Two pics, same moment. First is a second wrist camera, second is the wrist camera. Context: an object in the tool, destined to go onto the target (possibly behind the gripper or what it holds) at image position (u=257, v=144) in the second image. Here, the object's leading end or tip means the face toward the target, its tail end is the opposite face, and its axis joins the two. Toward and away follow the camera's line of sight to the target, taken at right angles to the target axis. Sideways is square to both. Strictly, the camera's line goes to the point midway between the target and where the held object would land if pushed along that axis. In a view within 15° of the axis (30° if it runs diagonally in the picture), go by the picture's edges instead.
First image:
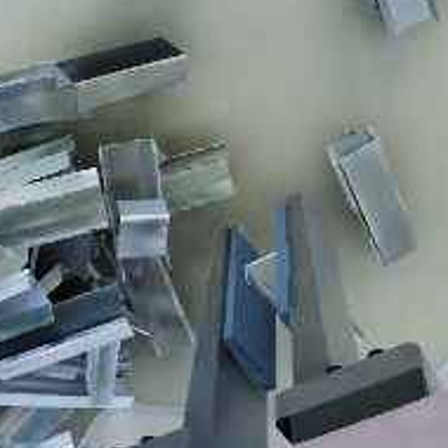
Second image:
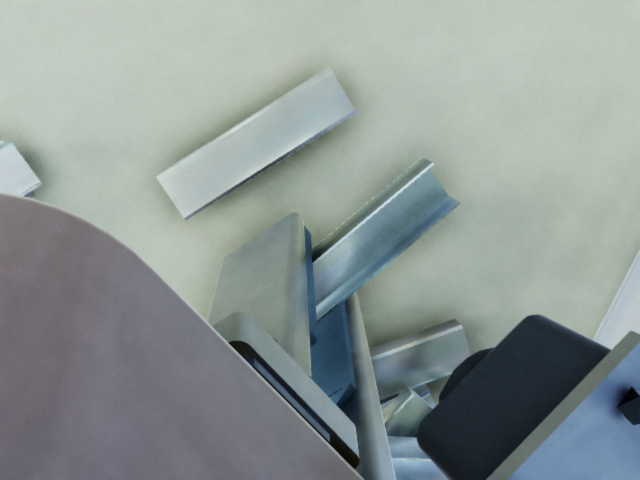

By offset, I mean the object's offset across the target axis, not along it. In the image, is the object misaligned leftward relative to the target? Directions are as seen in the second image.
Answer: No
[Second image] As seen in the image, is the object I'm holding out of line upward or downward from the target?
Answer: downward
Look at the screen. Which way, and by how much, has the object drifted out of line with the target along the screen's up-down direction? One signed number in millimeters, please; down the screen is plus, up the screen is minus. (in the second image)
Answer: +23 mm
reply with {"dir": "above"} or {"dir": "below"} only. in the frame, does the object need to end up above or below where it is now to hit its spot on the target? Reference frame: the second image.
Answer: {"dir": "above"}
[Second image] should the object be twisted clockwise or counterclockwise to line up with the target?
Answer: clockwise
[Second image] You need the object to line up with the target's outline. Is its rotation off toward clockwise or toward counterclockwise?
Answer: It's off toward counterclockwise.
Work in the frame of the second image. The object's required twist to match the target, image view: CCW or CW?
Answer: CW
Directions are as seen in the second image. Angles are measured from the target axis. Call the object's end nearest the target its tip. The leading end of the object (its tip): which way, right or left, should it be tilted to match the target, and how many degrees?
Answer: Right, 9°
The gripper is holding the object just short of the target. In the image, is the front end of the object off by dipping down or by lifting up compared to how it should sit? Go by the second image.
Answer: up
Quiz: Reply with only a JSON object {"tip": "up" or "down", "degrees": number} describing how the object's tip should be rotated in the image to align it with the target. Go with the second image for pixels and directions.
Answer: {"tip": "down", "degrees": 8}
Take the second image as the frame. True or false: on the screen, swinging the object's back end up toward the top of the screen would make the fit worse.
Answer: False
